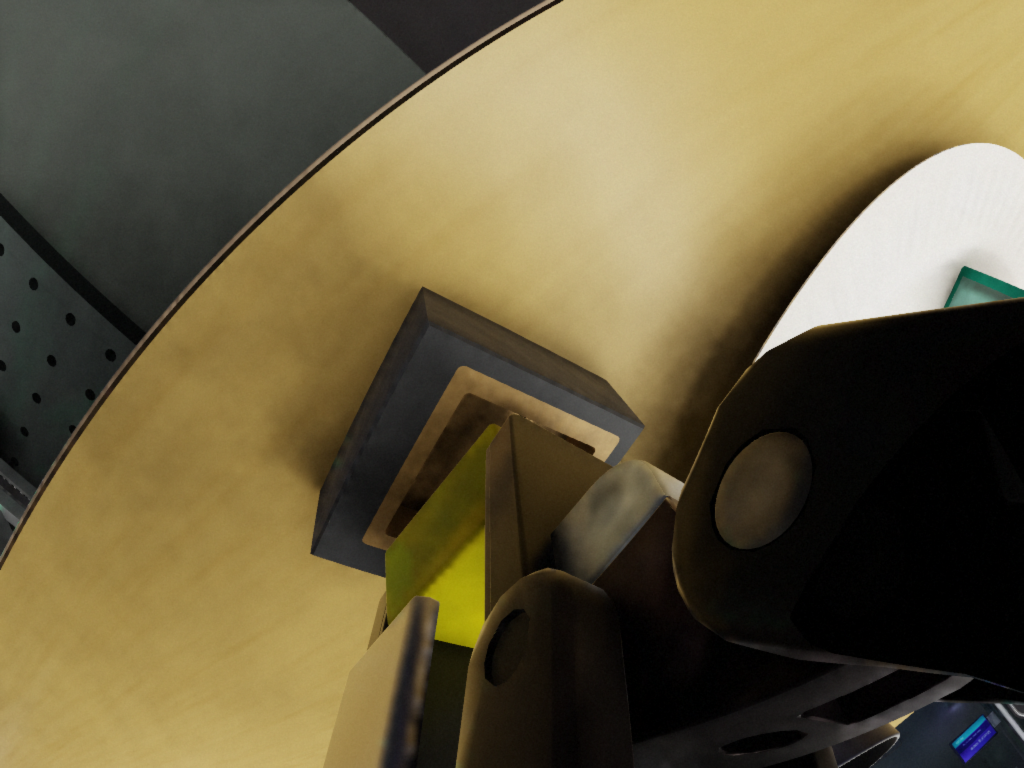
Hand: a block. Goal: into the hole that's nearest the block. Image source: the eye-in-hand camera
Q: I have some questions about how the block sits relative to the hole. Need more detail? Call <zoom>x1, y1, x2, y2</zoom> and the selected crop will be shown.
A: <zoom>290, 320, 650, 680</zoom>
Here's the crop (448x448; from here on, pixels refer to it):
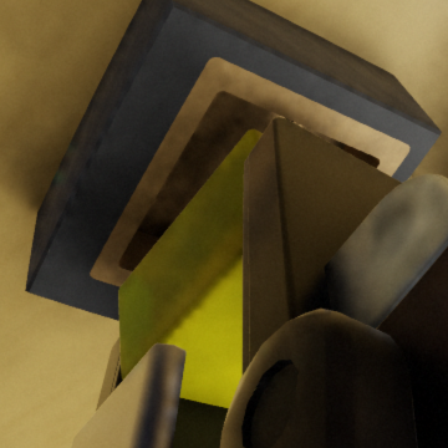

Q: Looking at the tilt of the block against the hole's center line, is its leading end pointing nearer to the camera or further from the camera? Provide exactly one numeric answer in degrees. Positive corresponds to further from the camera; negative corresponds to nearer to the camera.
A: 0

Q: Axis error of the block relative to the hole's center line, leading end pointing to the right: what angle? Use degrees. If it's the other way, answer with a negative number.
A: 0

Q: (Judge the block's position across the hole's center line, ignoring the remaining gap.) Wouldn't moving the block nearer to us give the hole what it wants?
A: Yes

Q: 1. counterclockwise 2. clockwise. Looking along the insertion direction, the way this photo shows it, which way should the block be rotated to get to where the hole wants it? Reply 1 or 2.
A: 1

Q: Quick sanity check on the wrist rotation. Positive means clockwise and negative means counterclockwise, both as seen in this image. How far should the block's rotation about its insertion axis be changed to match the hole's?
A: -7°

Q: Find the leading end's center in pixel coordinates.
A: x=256, y=250

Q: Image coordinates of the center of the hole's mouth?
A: x=247, y=216

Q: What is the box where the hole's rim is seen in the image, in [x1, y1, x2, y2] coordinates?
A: [116, 88, 382, 311]

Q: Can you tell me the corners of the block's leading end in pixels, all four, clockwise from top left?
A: x=250, y=123, x=395, y=207, x=260, y=344, x=116, y=288

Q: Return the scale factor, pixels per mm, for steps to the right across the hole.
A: 7.0

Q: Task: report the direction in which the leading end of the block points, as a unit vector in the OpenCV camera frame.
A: [-0.20, -0.43, 0.88]

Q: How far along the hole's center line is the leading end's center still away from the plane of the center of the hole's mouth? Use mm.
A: 5 mm

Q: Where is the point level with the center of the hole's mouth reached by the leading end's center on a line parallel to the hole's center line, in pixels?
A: x=249, y=226

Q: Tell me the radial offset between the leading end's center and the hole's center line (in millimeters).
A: 2 mm
